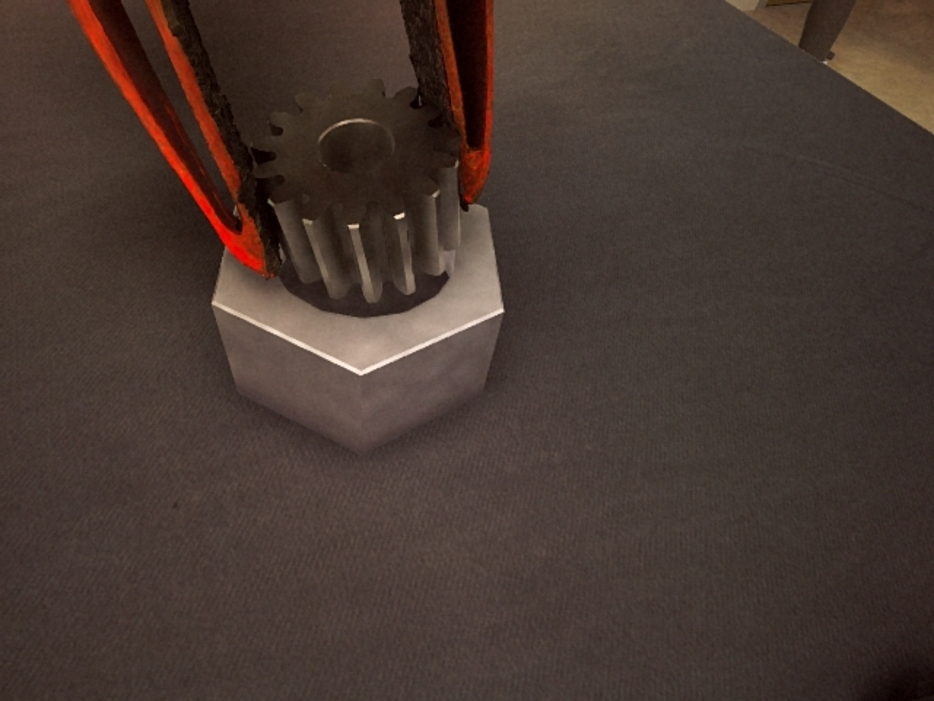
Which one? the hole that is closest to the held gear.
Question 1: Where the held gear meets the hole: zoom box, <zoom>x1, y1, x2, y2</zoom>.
<zoom>200, 0, 590, 390</zoom>
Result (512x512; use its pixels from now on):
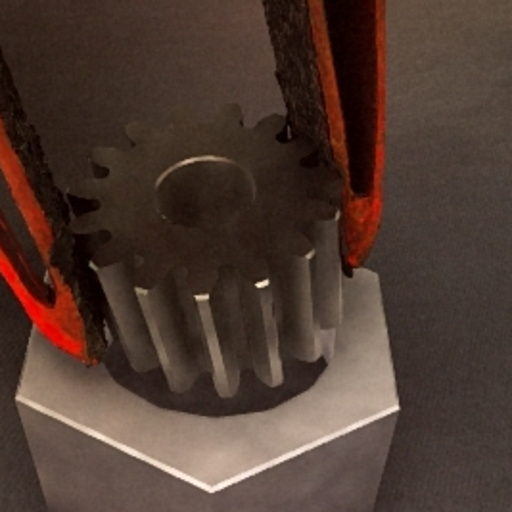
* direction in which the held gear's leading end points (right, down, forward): [0.00, 0.49, 0.87]
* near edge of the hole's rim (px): (216, 417)
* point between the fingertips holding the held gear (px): (220, 268)
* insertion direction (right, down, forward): [-0.13, 0.62, 0.78]

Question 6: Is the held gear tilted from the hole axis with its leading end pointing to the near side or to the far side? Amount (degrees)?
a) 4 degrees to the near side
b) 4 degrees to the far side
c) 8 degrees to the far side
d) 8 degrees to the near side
c
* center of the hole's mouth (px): (217, 326)

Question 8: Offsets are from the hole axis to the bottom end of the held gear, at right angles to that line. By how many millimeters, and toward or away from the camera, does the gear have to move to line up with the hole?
1.8 mm toward the camera.

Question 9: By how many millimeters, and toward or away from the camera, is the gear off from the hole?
1.8 mm away from the camera.
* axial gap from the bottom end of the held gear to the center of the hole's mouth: 4.5 mm
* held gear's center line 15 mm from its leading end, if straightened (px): (228, 231)
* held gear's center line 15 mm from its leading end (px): (214, 240)
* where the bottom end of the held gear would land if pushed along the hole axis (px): (227, 320)

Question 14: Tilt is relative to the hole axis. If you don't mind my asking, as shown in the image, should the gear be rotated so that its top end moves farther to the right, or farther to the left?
Its top end should move 8° farther to the right.

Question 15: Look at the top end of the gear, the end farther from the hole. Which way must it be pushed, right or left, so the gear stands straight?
Right
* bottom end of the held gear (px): (227, 301)
